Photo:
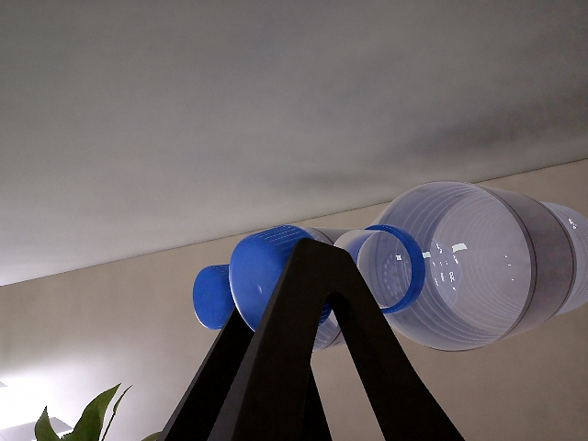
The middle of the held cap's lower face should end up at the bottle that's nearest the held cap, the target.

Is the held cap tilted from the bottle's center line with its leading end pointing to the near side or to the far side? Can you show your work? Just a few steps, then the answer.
Leading end at [295, 276]
10 mm back along its center line: [267, 286]
If it were straight, that would be at [267, 278]
The difference has a component of 1.5 px to the far side
At about 2.43 px/mm, that's 1.5 / 2.43 = 0.6 mm
Its back end leans asin(0.6 / 10) = 3° that way, so its leading end points to the near side
=> Near side
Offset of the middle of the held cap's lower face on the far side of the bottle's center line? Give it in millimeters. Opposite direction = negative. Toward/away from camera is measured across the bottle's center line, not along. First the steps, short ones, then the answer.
Leading end at [295, 276], bottle at [357, 270]
Gap along the axis ≈ 25.1 mm
Pushed straight on, it lands at [353, 272]
Its miss has a component of 4.3 px to the far side
Scale that way ≈ 2.48 px/mm
Offset = 4.3 / 2.48 = 1.7 mm
=> 1.7
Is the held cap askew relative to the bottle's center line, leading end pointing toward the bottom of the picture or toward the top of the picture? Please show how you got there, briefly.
Leading end at [295, 276]
10 mm back along its center line: [267, 286]
If it were straight, that would be at [267, 278]
The difference has a component of 8.2 px toward the bottom of the picture
At about 3.86 px/mm, that's 8.2 / 3.86 = 2.1 mm
Its back end leans asin(2.1 / 10) = 12° that way, so its leading end points toward the top of the picture
=> Up
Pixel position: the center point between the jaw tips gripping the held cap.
[292, 269]
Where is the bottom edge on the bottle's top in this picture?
[361, 312]
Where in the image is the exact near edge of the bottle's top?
[392, 267]
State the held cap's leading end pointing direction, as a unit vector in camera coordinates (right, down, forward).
[0.74, -0.18, 0.65]
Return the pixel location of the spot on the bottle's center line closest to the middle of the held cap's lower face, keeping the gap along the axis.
[299, 274]
